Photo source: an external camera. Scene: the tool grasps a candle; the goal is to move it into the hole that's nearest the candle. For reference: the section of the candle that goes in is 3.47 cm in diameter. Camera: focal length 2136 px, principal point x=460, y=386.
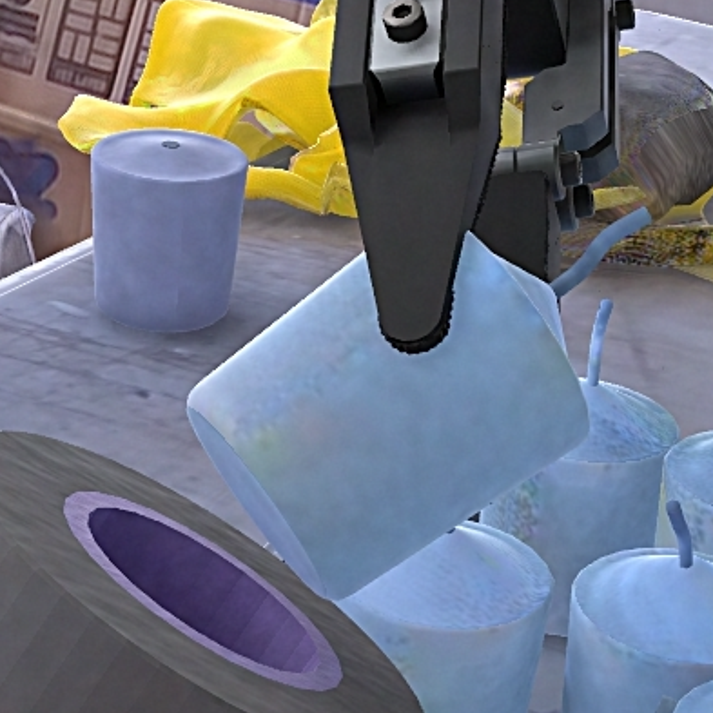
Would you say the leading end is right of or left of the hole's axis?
left
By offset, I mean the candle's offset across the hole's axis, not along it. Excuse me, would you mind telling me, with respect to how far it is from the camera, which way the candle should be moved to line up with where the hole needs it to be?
Farther from the camera
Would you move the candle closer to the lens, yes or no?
No
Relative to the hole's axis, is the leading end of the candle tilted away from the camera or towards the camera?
towards
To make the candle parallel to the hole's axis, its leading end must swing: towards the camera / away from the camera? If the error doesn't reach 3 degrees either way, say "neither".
away
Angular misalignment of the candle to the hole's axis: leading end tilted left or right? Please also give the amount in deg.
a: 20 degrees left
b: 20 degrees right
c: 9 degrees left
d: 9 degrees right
a
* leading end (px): x=256, y=503
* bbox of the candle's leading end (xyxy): [180, 397, 333, 607]
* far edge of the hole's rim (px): x=225, y=558
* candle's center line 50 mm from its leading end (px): x=558, y=284
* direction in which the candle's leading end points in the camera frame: [-0.79, 0.57, -0.23]
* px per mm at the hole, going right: 7.7
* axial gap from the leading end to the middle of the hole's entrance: 14 mm
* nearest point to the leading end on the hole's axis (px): x=262, y=504
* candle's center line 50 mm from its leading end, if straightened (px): x=475, y=181
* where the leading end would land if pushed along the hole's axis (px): x=198, y=587
